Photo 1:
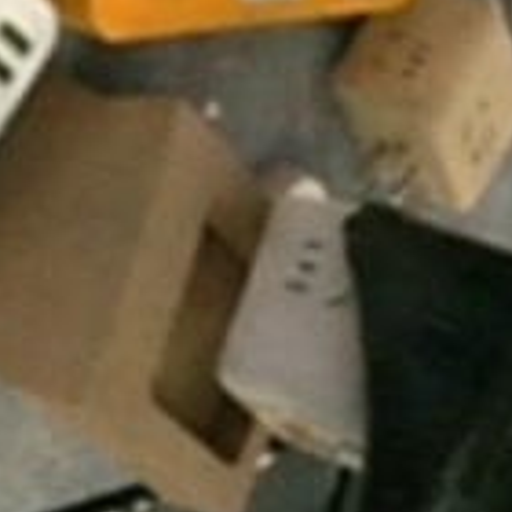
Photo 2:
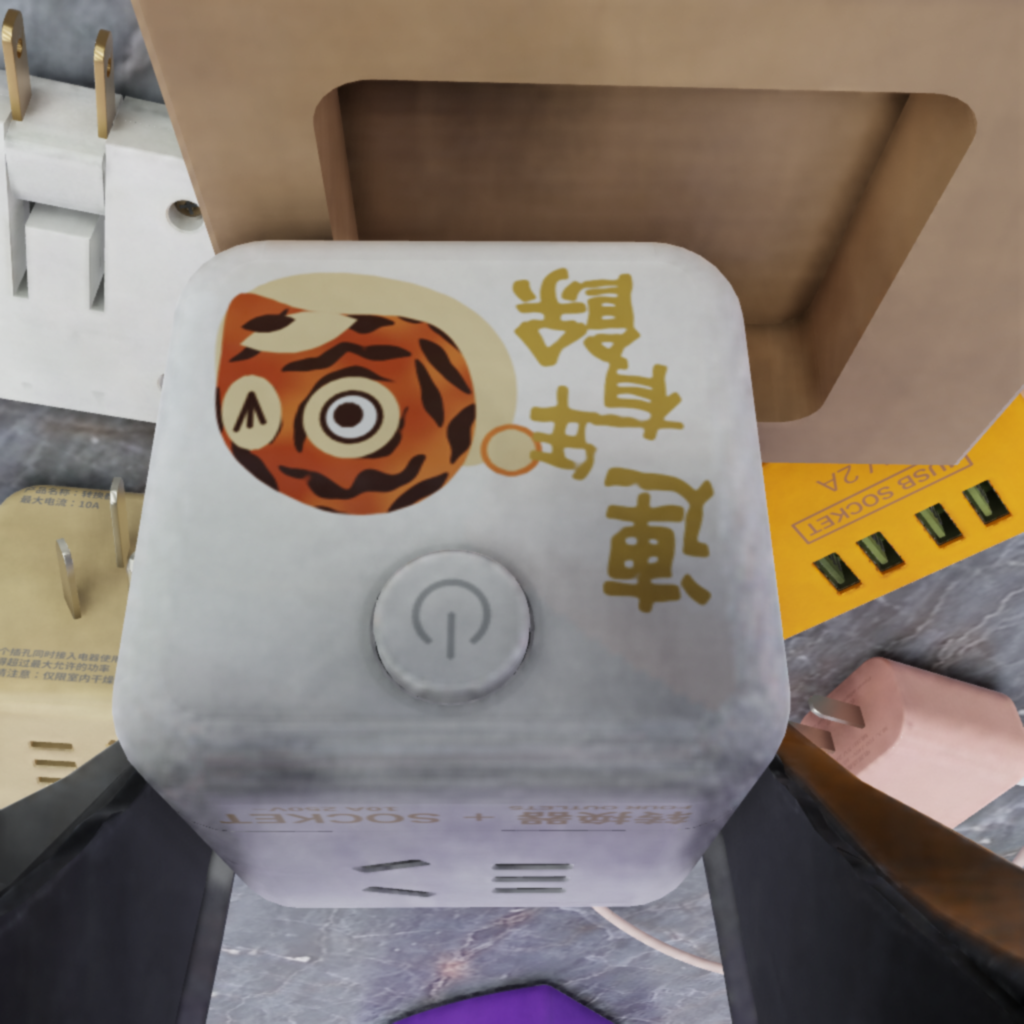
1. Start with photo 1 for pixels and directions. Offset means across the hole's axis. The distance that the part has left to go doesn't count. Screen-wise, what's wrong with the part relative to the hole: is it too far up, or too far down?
It's too far up on the screen.

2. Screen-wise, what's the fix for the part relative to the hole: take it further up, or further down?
Take it further down on the screen.

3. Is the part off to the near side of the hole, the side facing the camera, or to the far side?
far

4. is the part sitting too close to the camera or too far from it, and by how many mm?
too far from the camera, 21 mm

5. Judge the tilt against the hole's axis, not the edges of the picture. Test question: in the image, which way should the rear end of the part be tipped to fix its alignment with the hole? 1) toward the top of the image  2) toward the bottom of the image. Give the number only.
1

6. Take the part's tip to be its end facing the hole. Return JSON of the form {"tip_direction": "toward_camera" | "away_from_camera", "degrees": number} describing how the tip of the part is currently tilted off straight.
{"tip_direction": "away_from_camera", "degrees": 2}
